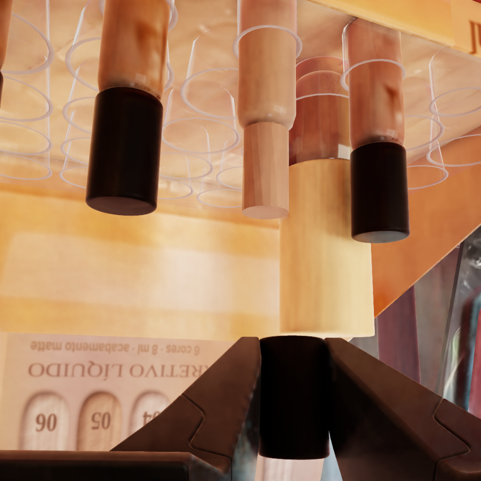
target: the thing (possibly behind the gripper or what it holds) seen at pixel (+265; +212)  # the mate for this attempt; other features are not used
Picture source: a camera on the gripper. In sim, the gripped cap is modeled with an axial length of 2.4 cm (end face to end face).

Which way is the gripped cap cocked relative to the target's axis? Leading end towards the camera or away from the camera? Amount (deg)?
5.1° away

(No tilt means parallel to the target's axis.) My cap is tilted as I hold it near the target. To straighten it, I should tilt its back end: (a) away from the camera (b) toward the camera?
a

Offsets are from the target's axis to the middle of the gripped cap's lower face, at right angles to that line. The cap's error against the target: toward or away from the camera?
Away

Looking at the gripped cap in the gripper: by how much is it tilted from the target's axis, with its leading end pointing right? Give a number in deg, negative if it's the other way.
-0.9

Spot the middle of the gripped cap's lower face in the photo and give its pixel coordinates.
[291, 339]

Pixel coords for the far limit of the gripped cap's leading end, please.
[290, 343]

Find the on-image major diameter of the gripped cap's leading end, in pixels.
66

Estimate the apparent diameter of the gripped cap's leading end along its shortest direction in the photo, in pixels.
8

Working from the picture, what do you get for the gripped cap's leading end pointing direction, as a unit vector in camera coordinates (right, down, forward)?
[0.01, -0.95, 0.32]

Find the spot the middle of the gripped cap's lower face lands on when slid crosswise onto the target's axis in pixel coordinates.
[264, 338]

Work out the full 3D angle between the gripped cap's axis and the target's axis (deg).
5.1
